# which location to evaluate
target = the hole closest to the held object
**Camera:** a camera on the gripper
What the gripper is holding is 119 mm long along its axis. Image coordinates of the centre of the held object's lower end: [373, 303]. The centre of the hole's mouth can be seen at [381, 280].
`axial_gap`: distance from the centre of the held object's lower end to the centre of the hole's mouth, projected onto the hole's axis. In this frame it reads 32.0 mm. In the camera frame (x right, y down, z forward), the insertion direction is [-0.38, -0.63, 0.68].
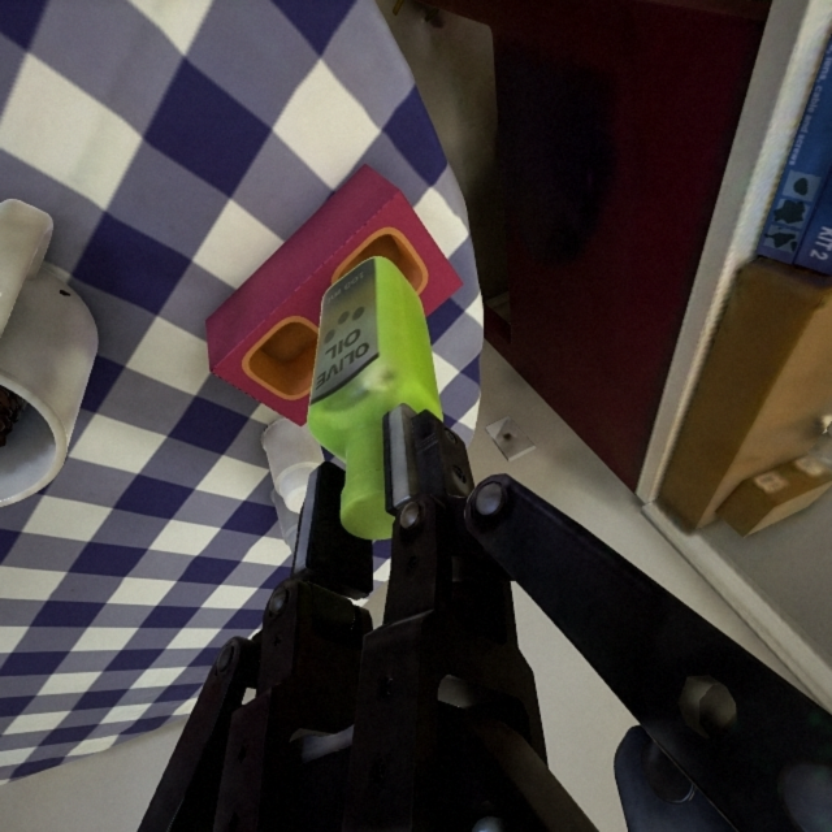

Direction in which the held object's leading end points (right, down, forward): [-0.12, -0.68, 0.72]
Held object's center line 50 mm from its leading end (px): [379, 366]
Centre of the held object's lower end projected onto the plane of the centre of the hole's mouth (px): [354, 276]
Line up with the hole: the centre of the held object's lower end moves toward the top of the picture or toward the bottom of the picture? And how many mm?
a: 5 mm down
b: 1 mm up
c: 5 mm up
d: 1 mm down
a
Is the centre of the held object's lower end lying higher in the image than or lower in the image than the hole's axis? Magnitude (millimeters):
Higher, 5 mm
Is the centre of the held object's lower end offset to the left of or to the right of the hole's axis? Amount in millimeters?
Left, 15 mm
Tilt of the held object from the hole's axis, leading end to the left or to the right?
Right
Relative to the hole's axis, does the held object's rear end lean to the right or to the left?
Left
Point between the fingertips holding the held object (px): [379, 451]
